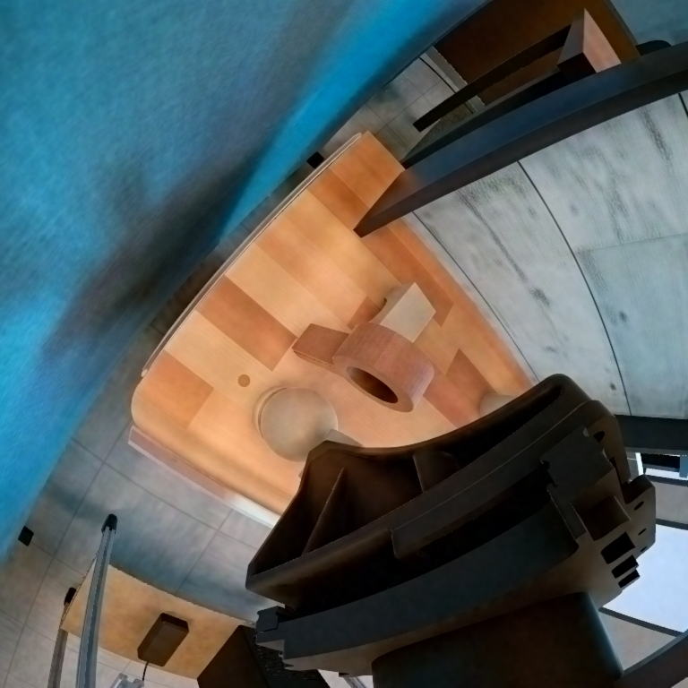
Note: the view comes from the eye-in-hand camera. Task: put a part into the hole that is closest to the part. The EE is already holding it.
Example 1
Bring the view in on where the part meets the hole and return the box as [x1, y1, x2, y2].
[320, 340, 500, 520]
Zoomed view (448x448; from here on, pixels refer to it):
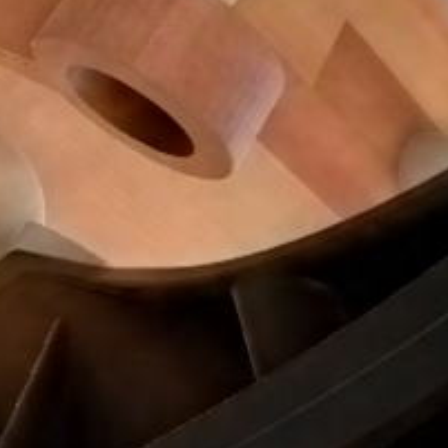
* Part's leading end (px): (88, 261)
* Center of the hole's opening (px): (129, 113)
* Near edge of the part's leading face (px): (95, 254)
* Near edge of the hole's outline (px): (139, 92)
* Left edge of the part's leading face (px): (27, 221)
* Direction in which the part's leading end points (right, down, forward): [0.55, -0.76, 0.35]
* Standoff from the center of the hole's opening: 32.2 mm
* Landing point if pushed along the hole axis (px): (174, 130)
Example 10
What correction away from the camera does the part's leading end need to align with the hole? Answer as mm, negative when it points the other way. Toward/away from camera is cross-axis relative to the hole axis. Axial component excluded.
7.8
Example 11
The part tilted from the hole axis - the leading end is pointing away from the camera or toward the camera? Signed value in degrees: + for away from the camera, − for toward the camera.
1.1
